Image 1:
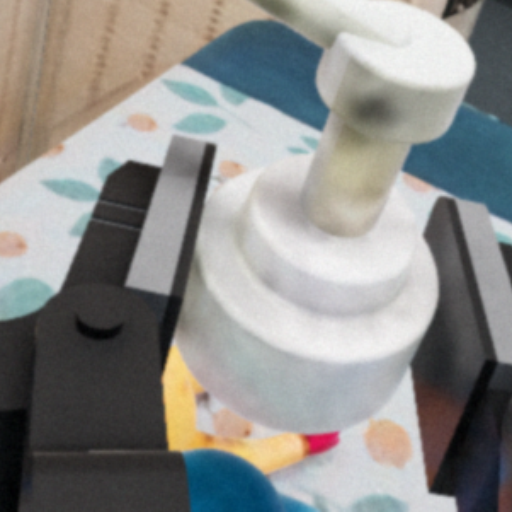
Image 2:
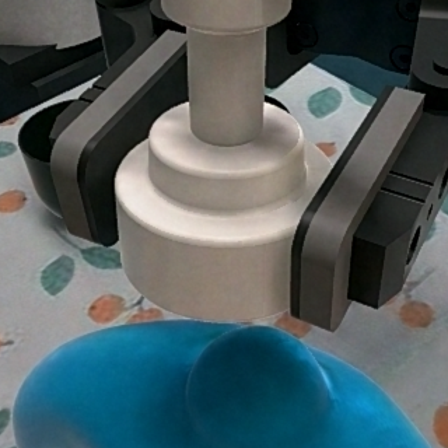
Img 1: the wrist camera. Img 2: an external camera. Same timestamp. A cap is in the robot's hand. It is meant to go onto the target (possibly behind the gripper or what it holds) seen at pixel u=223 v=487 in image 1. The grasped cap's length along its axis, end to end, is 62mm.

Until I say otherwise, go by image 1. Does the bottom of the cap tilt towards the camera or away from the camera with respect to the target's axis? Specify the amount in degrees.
away, 7°
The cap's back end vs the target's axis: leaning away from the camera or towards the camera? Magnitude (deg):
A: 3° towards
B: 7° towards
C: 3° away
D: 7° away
B
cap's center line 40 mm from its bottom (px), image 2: [225, 33]
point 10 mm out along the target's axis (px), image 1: [239, 443]
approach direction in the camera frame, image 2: [0.05, 0.74, 0.67]
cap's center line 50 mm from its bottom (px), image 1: [400, 58]
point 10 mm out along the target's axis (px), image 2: [250, 320]
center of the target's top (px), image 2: [253, 352]
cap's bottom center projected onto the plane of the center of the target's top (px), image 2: [237, 363]
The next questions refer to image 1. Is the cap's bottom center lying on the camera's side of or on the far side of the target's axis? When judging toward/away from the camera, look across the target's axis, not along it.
far side
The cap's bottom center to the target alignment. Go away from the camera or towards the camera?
towards
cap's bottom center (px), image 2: [226, 252]
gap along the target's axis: 31.4 mm
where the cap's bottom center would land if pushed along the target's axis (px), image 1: [235, 470]
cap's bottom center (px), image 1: [290, 326]
